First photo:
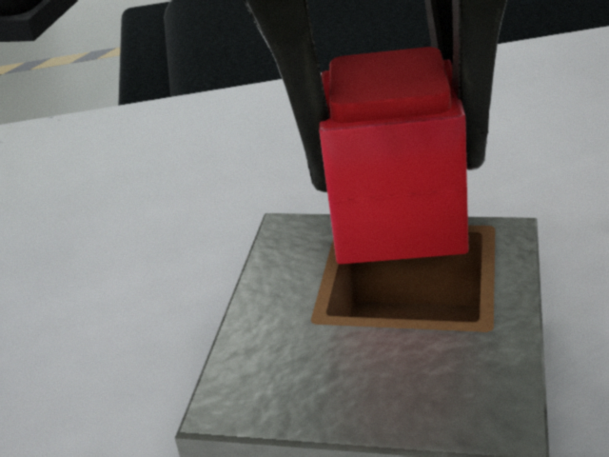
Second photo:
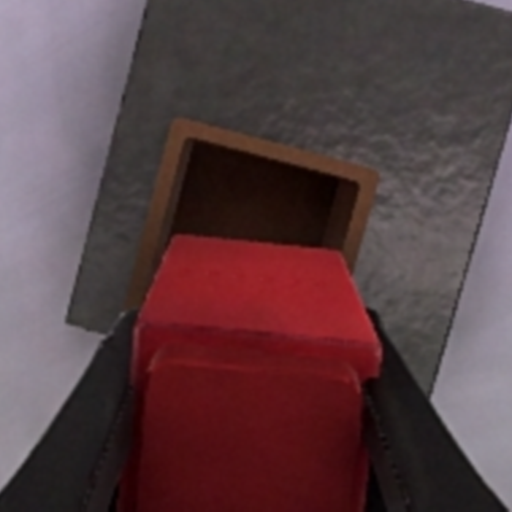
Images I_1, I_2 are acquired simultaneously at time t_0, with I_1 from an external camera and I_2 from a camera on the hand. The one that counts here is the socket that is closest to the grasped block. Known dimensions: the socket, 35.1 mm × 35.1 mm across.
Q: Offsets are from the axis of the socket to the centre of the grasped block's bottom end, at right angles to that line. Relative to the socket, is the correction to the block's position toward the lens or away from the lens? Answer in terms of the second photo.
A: Toward the lens

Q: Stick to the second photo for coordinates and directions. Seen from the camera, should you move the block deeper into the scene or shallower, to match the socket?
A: Shallower

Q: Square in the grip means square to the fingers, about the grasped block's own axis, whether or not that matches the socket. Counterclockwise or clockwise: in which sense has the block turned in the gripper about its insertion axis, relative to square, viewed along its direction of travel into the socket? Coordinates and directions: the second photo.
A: Clockwise

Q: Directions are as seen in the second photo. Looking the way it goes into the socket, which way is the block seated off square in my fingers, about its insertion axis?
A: Clockwise

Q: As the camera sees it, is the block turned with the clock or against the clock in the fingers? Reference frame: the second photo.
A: with

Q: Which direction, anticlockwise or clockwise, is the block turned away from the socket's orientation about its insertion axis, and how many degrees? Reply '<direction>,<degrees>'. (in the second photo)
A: anticlockwise,9

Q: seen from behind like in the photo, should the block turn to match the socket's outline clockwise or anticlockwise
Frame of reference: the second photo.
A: clockwise

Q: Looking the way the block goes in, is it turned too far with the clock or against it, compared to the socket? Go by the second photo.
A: Against it
